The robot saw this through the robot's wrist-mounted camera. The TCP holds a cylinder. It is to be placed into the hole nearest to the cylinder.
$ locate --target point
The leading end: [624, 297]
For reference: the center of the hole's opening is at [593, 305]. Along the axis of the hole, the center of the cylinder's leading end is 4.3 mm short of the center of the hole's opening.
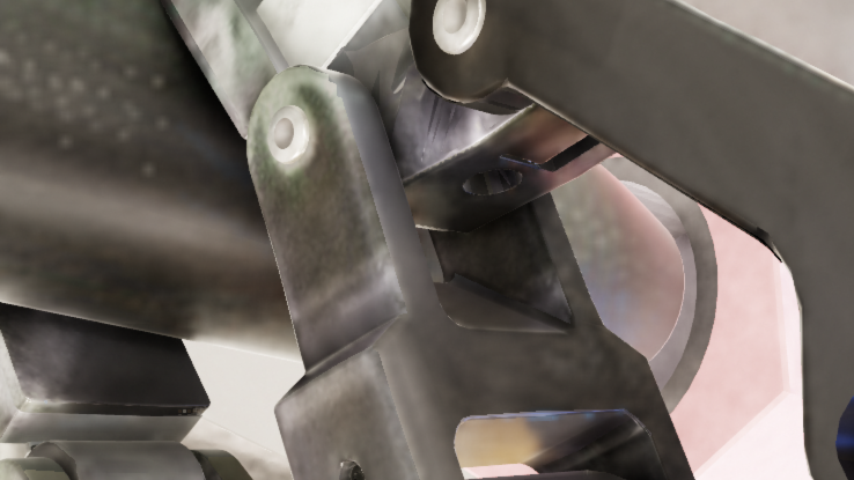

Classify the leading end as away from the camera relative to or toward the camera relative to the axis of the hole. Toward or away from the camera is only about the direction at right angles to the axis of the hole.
Toward
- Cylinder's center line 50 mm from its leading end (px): [365, 214]
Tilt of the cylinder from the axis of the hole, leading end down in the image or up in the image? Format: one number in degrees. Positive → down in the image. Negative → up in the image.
1
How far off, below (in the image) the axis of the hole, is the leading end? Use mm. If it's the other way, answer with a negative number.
-2.5
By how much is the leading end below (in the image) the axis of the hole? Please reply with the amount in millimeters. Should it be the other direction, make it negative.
-2.5
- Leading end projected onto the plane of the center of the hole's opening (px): [642, 302]
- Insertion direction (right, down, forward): [0.66, 0.21, 0.72]
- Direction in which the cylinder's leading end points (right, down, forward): [0.66, 0.22, 0.72]
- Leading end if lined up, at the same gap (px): [575, 300]
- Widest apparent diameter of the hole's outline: 258 px
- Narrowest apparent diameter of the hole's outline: 187 px
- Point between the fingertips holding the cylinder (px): [101, 42]
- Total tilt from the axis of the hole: 1°
